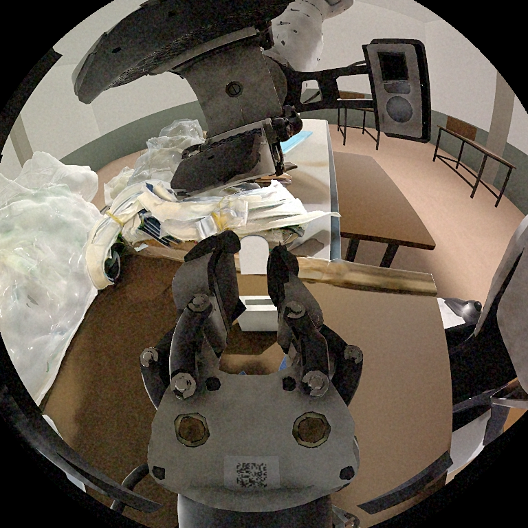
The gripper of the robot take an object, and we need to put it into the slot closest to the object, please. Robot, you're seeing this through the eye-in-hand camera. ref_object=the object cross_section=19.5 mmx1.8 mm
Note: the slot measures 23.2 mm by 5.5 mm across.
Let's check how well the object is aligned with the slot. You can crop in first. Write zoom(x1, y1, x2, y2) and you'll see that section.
zoom(200, 210, 320, 330)
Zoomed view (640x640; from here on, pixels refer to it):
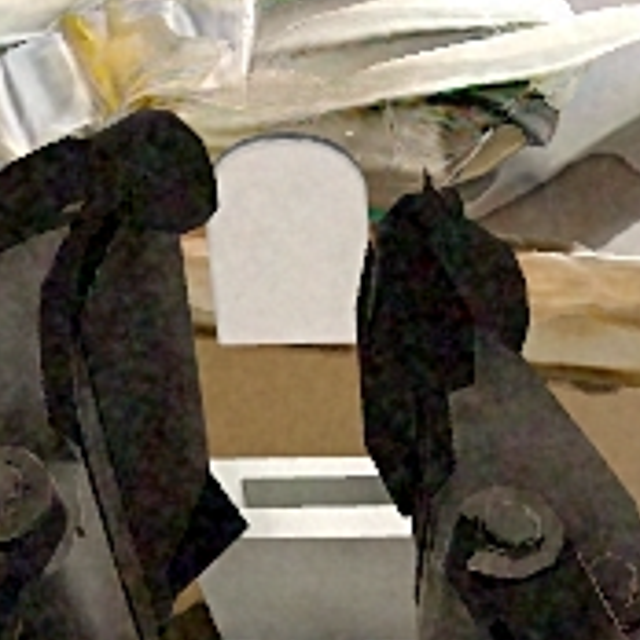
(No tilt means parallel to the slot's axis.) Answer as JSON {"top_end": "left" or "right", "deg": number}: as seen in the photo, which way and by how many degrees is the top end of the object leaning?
{"top_end": "right", "deg": 4}
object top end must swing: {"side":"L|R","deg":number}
{"side":"L","deg":4}
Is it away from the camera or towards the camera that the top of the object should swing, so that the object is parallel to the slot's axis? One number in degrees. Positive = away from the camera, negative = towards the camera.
+7
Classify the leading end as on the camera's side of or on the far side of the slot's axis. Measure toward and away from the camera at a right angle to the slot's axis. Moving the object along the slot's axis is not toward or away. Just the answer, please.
Far side
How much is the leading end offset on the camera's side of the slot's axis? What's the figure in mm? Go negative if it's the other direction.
-6
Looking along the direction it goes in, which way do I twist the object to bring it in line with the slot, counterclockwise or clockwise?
Twist it 4° clockwise.
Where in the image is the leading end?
[293, 339]
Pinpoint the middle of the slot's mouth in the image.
[316, 491]
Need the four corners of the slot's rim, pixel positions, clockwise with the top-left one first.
[239, 477], [395, 474], [395, 506], [236, 508]
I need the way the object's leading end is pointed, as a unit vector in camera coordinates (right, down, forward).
[-0.01, 0.61, 0.79]
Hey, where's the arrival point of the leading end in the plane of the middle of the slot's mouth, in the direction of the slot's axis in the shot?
[316, 459]
